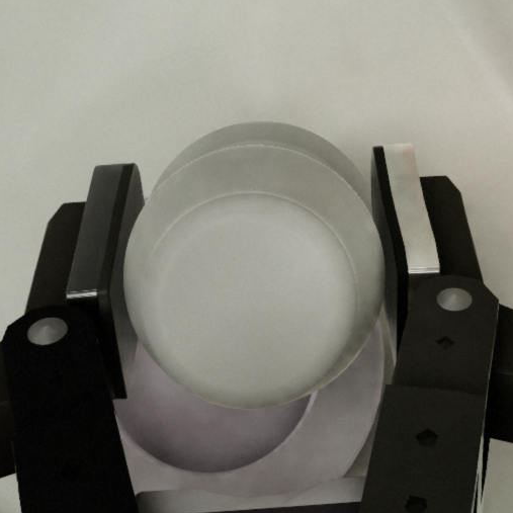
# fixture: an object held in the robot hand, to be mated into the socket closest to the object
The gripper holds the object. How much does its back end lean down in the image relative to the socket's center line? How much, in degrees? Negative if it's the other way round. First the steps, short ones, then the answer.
Lower end at x=262, y=240
50 mm back along its center line: x=253, y=281
If it were straight, that would be at x=267, y=182
The difference has a component of 97.1 px down in the image
At about 6.85 px/mm, that's 97.1 / 6.85 = 14.2 mm
Its back end leans asin(14.2 / 50) = 16° that way, so its lower end points up in the image
Answer: 16
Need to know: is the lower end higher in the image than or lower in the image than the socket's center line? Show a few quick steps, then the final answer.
Lower end at x=262, y=240, socket at x=208, y=357
Gap along the axis ≈ 21.6 mm
Pushed straight in, it lands at x=260, y=258
Its miss has a component of 99.3 px up in the image
Scale that way ≈ 4.93 px/mm
Offset = 99.3 / 4.93 = 20.1 mm
Answer: higher
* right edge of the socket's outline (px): x=322, y=357
